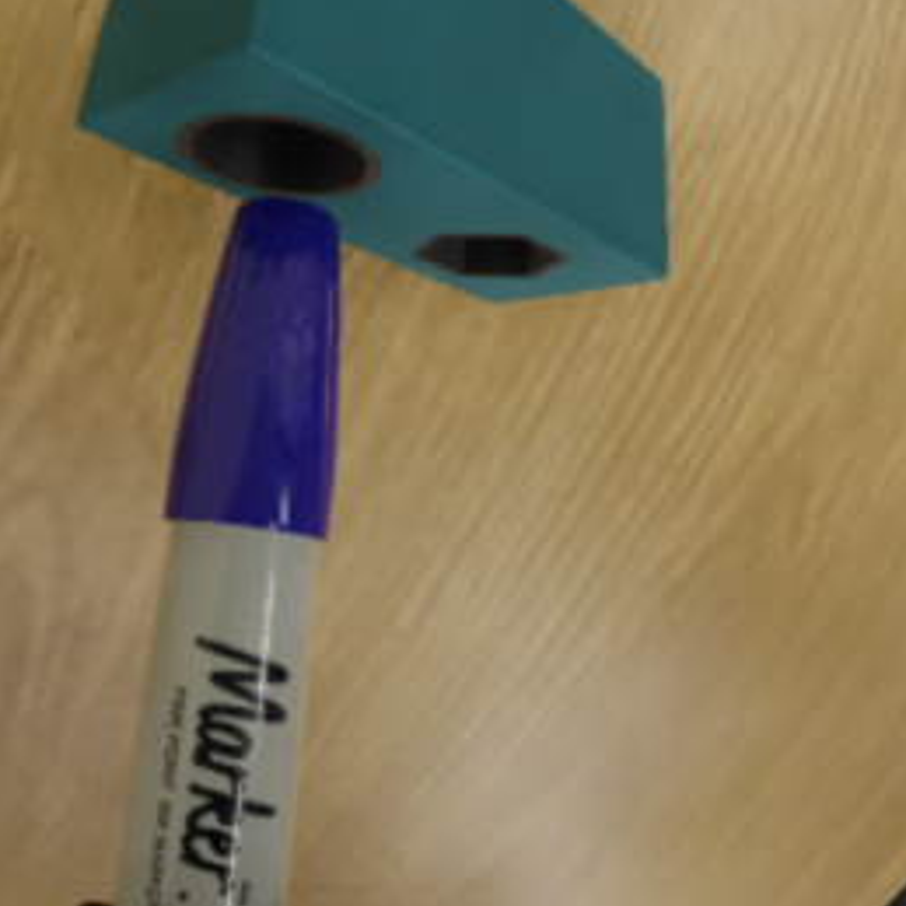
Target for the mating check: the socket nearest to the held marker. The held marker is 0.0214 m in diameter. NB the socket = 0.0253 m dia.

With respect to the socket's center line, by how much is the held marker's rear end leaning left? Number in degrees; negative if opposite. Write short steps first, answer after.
Leading end at (285, 220)
50 mm back along its center line: (240, 574)
If it were straight, that would be at (233, 573)
The difference has a component of 6.3 px right
At about 7.85 px/mm, that's 6.3 / 7.85 = 0.8 mm
Its rear end leans asin(0.8 / 50) = 1° that way, so its leading end points left
Answer: -1
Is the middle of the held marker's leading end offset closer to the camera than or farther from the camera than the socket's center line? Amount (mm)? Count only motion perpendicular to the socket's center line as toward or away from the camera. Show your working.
Leading end at (285, 220), socket at (277, 158)
Gap along the axis ≈ 7.0 mm
Pushed straight in, it lands at (292, 175)
Its miss has a component of 14.6 px farther from the camera
Scale that way ≈ 2.57 px/mm
Offset = 14.6 / 2.57 = 5.7 mm
Answer: farther, 5.7 mm
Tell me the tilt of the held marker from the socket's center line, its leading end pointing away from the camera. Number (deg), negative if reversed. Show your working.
If it were straight, the held marker would be seen about 72° from end-on
It's seen about 65° from end-on
Its rear end leans 72 - 65 = 7° closer to the camera, so its leading end points farther from the camera
Answer: 7
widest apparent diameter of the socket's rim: 180 px
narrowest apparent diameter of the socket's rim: 68 px
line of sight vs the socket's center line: 68°
